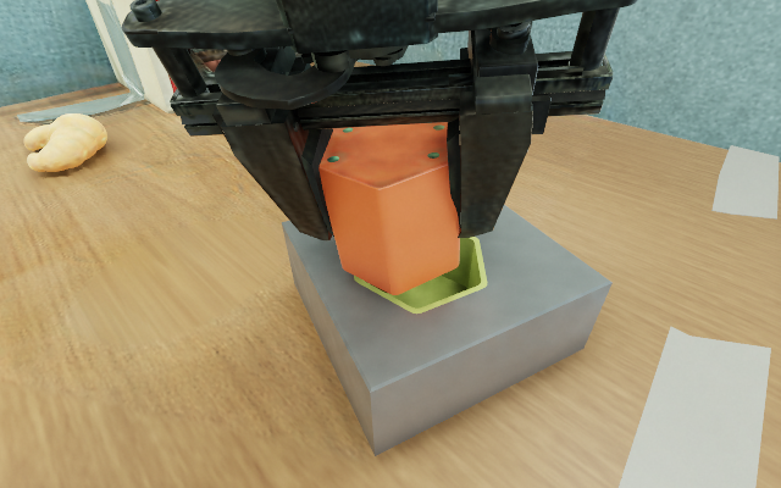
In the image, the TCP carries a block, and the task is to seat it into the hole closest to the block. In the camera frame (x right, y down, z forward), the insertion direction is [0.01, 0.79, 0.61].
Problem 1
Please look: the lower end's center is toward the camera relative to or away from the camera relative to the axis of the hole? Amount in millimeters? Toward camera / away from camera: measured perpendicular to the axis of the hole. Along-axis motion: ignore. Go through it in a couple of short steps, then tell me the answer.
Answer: Lower end at (399, 246), hole at (418, 259)
Gap along the axis ≈ 4.1 mm
Pushed straight in, it lands at (399, 255)
Its miss has a component of 3.3 px away from the camera
Scale that way ≈ 1.83 px/mm
Offset = 3.3 / 1.83 = 1.8 mm
Answer: away, 1.8 mm
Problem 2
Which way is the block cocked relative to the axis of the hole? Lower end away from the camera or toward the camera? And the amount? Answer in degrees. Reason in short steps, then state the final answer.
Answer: If it were straight, the block would be seen about 52° from end-on
It's seen about 48° from end-on
Its top leans 52 - 48 = 4° toward the camera, so its lower end points away from the camera
Answer: away, 4°
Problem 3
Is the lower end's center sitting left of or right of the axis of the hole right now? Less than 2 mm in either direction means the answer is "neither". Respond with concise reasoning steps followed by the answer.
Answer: Lower end at (399, 246), hole at (418, 259)
Gap along the axis ≈ 4.1 mm
Pushed straight in, it lands at (399, 255)
Its miss has a component of 19.1 px left
Scale that way ≈ 2.89 px/mm
Offset = 19.1 / 2.89 = 6.6 mm
Answer: left
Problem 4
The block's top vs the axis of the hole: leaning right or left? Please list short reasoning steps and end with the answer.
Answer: Lower end at (399, 246)
30 mm back along its center line: (390, 170)
If it were straight, that would be at (399, 166)
The difference has a component of 8.7 px left
At about 3.38 px/mm, that's 8.7 / 3.38 = 2.6 mm
Its top leans asin(2.6 / 30) = 5° that way, so its lower end points right
Answer: left
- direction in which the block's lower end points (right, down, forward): [0.10, 0.74, 0.66]
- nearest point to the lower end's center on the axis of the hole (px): (419, 249)
